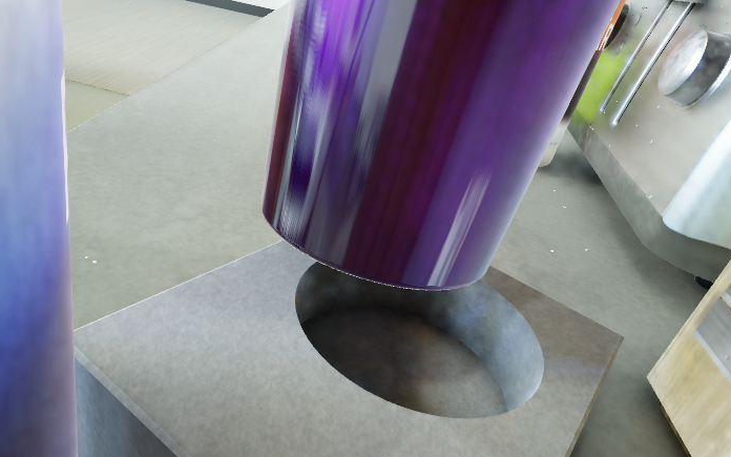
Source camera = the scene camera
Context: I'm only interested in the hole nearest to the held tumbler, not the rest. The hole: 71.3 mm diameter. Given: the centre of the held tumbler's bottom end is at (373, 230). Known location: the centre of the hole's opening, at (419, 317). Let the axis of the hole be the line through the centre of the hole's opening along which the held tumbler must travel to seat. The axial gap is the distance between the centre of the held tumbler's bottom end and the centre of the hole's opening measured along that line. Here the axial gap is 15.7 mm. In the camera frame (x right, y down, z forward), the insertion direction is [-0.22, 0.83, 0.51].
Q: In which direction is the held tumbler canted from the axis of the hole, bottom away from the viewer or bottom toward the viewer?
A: Toward

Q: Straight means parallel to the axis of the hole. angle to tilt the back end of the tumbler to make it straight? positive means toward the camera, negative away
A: +6.4°

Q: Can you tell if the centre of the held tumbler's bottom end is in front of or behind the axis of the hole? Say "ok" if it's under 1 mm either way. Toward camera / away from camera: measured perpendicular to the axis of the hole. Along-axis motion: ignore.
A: Behind

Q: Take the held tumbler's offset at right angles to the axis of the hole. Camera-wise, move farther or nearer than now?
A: Nearer

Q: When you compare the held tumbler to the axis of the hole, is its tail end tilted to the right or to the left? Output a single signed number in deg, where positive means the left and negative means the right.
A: -0.2
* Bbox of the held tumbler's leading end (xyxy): [259, 185, 485, 293]
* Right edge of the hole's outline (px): (543, 360)
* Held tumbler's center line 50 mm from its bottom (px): (428, 53)
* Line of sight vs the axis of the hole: 55.2°
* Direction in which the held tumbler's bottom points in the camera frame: [-0.25, 0.87, 0.41]
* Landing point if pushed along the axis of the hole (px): (360, 274)
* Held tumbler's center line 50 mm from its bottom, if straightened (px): (425, 55)
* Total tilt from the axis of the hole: 6.4°
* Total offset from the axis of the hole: 23 mm
